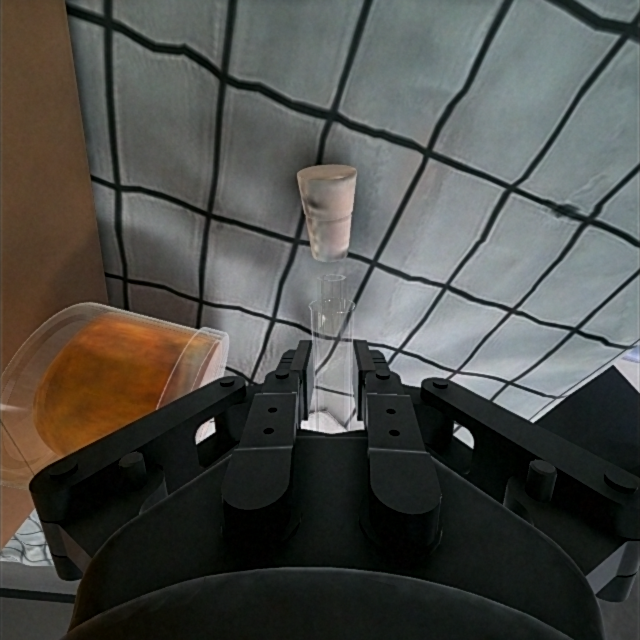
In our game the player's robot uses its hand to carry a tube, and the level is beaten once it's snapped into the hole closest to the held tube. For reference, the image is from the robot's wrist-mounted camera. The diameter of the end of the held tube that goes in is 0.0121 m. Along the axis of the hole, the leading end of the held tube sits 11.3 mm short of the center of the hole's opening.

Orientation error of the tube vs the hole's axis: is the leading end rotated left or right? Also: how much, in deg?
1° right
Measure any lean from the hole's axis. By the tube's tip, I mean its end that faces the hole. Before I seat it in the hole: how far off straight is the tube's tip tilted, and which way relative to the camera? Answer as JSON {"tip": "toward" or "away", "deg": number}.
{"tip": "away", "deg": 17}
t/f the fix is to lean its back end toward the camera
false
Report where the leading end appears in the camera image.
(331, 277)
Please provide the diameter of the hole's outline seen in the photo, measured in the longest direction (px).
32
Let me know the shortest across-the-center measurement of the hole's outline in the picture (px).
14
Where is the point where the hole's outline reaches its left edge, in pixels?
(313, 254)
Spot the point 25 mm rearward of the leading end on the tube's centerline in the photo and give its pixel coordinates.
(332, 330)
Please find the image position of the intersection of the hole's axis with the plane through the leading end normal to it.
(331, 277)
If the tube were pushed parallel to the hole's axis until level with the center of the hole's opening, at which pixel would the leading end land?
(330, 254)
